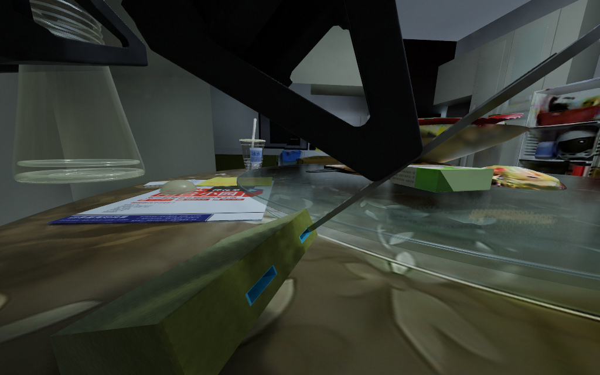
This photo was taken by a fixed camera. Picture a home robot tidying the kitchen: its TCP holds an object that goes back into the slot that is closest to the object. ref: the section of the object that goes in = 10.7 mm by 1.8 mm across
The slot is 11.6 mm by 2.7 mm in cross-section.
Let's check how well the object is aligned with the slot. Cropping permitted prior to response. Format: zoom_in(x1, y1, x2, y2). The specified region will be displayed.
zoom_in(240, 120, 430, 310)
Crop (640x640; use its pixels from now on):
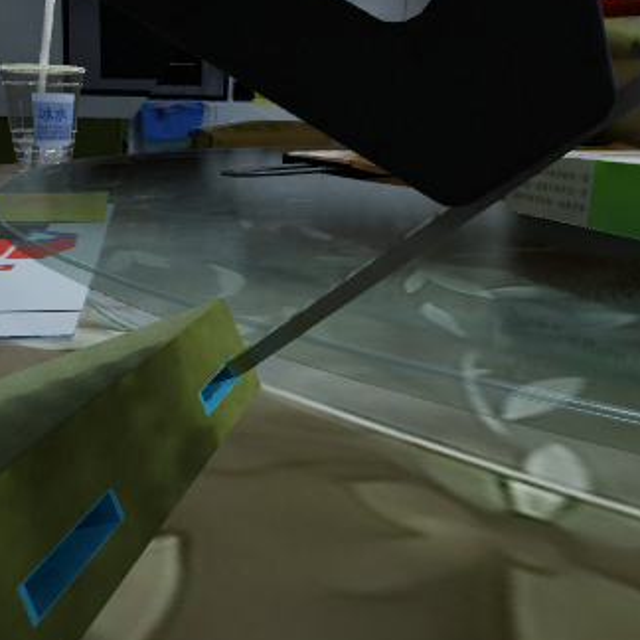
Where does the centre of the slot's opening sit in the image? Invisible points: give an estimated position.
(221, 383)
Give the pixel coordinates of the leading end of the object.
(234, 367)
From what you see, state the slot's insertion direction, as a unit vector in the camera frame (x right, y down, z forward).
[-0.84, 0.36, 0.40]
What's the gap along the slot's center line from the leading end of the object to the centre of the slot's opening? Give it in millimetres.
6 mm
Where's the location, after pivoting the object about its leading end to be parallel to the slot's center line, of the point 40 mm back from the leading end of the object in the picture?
(630, 243)
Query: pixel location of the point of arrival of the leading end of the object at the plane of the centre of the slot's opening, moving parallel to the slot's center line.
(192, 379)
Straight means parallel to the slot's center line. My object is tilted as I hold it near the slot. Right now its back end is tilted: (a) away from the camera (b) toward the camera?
b
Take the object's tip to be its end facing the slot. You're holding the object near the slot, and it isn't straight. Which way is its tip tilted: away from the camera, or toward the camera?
away
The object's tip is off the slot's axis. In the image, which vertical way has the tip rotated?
Down
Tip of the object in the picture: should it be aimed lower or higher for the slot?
higher
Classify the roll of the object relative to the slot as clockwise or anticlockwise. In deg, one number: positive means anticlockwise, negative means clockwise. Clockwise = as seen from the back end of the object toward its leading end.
-4
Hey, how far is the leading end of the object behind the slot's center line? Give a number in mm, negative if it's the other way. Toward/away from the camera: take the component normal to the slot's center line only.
-7
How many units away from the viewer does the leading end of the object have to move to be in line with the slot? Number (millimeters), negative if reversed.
7
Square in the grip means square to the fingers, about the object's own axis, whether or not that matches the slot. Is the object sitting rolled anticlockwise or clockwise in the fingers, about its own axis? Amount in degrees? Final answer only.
clockwise, 3°
